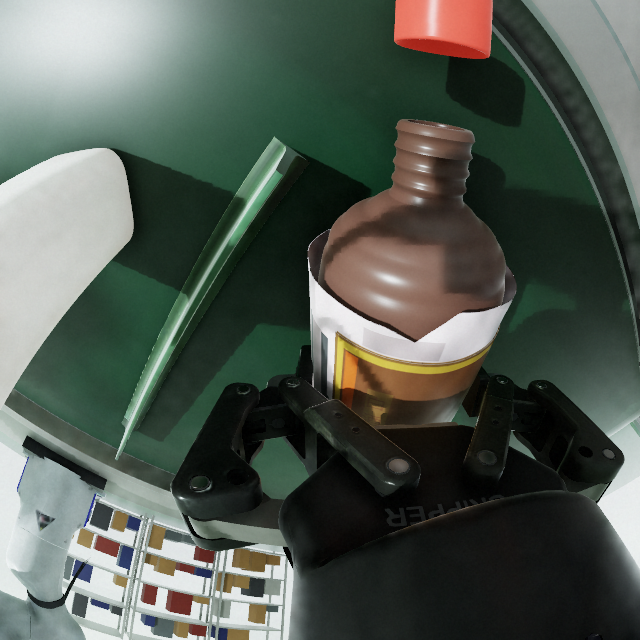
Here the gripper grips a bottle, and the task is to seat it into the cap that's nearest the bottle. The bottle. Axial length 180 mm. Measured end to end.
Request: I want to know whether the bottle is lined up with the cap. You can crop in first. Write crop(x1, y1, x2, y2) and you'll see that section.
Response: crop(260, 10, 640, 390)
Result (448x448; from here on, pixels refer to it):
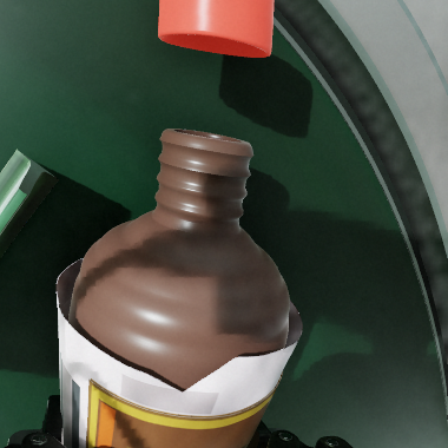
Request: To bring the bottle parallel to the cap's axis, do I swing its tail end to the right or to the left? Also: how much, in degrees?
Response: 0°
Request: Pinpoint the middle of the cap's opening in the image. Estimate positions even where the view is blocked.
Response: [214, 45]
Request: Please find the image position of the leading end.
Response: [208, 135]
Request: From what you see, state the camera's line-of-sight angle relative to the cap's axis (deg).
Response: 80
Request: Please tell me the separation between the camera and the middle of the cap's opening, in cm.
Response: 10.4 cm
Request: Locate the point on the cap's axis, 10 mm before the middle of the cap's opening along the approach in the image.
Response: [211, 82]
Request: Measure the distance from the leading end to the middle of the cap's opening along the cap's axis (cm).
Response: 2.4
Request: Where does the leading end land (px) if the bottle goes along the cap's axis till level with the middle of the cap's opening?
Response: [216, 45]
